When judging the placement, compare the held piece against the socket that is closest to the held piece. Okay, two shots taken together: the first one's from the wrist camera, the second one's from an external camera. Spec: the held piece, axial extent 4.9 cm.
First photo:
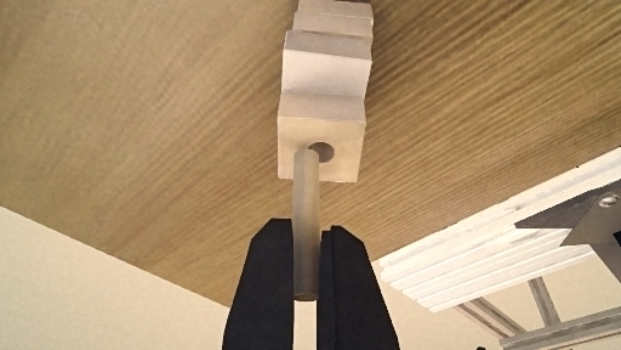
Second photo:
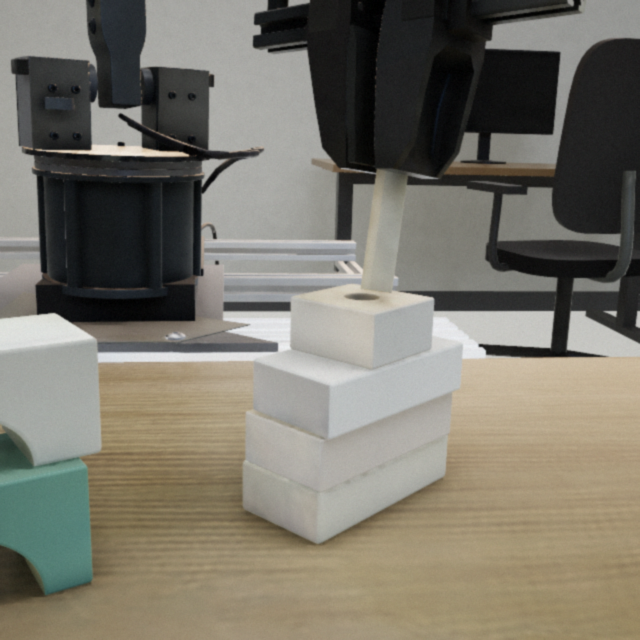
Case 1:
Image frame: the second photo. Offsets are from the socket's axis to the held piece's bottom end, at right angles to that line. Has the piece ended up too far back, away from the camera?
No
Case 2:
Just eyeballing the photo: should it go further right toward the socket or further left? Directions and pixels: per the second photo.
It should go further left.
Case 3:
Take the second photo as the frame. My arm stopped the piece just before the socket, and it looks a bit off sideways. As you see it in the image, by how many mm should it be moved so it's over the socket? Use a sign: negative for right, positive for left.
+3.8 mm
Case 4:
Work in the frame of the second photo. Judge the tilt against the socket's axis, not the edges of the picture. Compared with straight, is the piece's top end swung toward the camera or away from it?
The top end is swung away from the camera.
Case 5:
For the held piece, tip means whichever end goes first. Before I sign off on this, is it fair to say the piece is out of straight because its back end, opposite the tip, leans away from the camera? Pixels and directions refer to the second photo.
Yes
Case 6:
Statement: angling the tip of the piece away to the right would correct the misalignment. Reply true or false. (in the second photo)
true
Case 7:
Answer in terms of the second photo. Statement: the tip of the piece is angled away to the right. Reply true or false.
false
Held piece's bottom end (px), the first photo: (306, 156)
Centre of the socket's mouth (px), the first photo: (320, 153)
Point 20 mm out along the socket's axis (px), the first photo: (319, 195)
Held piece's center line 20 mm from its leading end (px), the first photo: (306, 207)
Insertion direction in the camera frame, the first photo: [0.03, -0.71, 0.71]
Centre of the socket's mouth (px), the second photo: (362, 296)
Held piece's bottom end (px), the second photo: (376, 290)
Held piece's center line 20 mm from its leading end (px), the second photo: (385, 219)
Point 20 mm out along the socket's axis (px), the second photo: (364, 225)
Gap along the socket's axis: 2.4 mm
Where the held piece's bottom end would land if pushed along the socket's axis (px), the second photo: (375, 299)
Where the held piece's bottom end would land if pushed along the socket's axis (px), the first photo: (306, 151)
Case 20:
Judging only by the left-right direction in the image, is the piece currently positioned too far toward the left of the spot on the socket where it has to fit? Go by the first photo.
Yes
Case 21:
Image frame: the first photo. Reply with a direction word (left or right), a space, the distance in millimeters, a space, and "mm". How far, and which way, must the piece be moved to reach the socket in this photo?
right 4.9 mm
